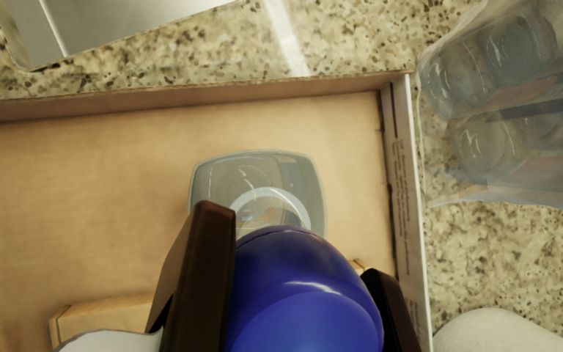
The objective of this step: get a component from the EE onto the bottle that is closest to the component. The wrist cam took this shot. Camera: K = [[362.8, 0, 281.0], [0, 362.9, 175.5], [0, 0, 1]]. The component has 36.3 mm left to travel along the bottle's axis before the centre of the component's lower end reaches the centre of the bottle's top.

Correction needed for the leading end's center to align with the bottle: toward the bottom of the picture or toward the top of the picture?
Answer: up
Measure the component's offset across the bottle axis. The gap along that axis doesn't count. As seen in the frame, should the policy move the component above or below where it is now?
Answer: Above
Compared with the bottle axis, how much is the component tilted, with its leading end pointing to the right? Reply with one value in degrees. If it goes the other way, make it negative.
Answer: -4
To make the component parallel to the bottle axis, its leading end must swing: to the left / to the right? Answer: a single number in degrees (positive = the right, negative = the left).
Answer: +4
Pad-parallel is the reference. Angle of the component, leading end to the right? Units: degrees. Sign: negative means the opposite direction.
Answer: 0
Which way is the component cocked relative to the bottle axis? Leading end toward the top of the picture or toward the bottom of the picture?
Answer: up
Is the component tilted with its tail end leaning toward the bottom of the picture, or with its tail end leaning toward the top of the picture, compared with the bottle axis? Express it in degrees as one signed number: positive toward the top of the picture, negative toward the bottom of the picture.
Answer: -12
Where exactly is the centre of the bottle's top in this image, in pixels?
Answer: (273, 243)
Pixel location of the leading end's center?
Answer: (276, 287)
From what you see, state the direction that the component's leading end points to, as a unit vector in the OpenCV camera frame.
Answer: [-0.23, -0.25, 0.94]
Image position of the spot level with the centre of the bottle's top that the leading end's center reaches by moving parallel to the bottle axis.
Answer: (259, 248)
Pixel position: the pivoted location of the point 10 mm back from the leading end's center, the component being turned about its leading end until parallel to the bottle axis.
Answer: (284, 306)
